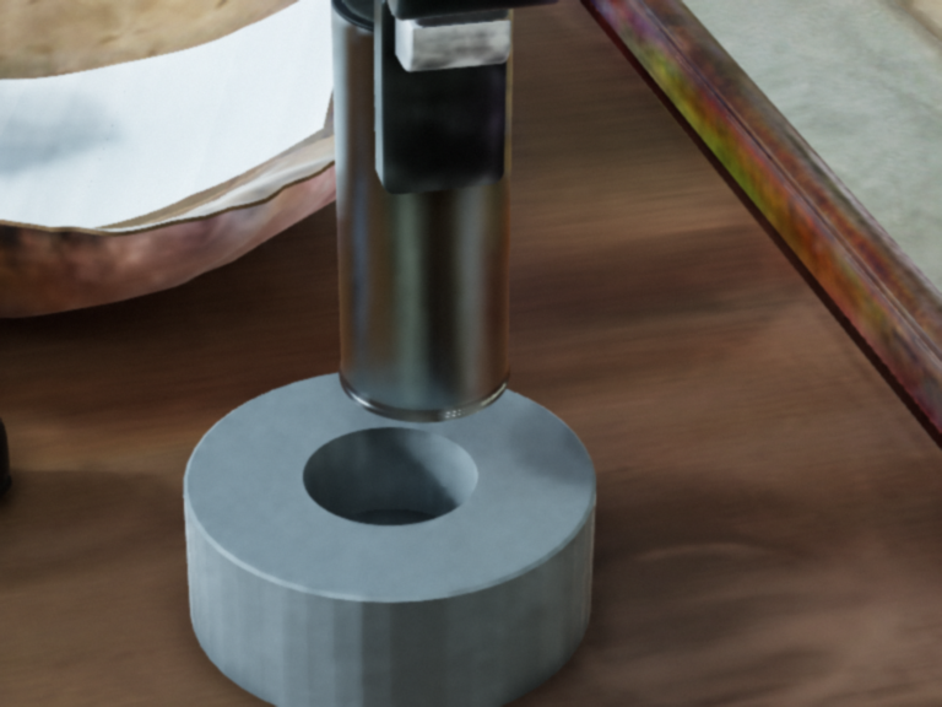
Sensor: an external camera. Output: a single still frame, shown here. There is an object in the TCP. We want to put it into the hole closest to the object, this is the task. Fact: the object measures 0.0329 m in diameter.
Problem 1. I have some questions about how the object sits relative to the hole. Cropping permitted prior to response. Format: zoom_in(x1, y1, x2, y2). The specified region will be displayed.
zoom_in(140, 40, 650, 550)
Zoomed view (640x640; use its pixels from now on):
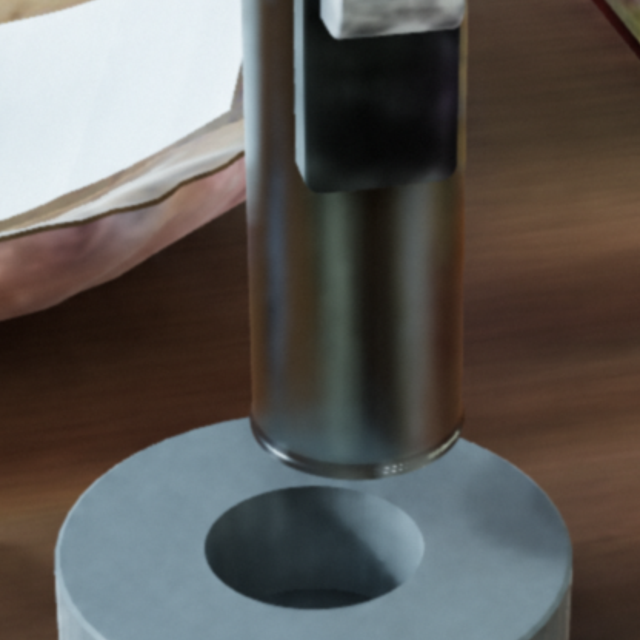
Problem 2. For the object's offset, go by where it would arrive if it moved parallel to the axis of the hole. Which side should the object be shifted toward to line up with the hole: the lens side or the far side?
the lens side
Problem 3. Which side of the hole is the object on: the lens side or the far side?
the far side
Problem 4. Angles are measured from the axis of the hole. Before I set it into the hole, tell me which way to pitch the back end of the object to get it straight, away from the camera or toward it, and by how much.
Away from the camera by 2°
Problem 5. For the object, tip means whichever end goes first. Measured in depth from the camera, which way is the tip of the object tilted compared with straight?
Away from the camera
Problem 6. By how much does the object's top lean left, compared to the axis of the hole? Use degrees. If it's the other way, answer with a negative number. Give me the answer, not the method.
1
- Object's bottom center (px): x=357, y=419
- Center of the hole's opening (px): x=314, y=545
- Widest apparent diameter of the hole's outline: 219 px
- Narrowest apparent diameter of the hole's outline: 123 px
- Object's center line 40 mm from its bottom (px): x=355, y=192
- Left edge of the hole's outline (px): x=204, y=546
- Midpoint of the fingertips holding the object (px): x=351, y=116
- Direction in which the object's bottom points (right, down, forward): [0.00, 0.83, 0.55]
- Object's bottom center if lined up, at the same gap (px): x=313, y=454
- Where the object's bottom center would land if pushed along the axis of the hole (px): x=357, y=510
